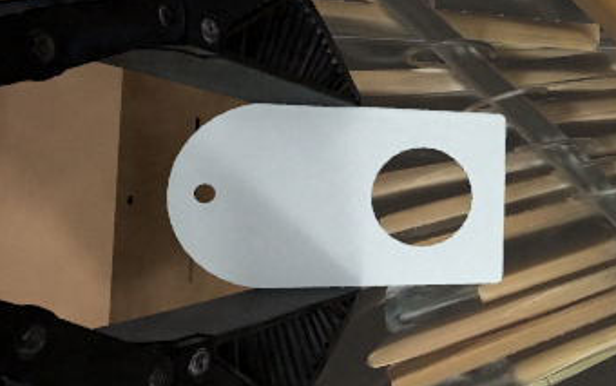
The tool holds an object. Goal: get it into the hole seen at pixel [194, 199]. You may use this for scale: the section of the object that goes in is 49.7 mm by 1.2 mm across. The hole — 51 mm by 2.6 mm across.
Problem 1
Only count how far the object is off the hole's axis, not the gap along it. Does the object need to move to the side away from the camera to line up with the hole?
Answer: Yes
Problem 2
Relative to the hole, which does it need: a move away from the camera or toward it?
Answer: away
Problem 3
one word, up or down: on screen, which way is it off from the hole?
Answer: up
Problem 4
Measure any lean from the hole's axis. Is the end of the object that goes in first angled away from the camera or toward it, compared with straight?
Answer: toward
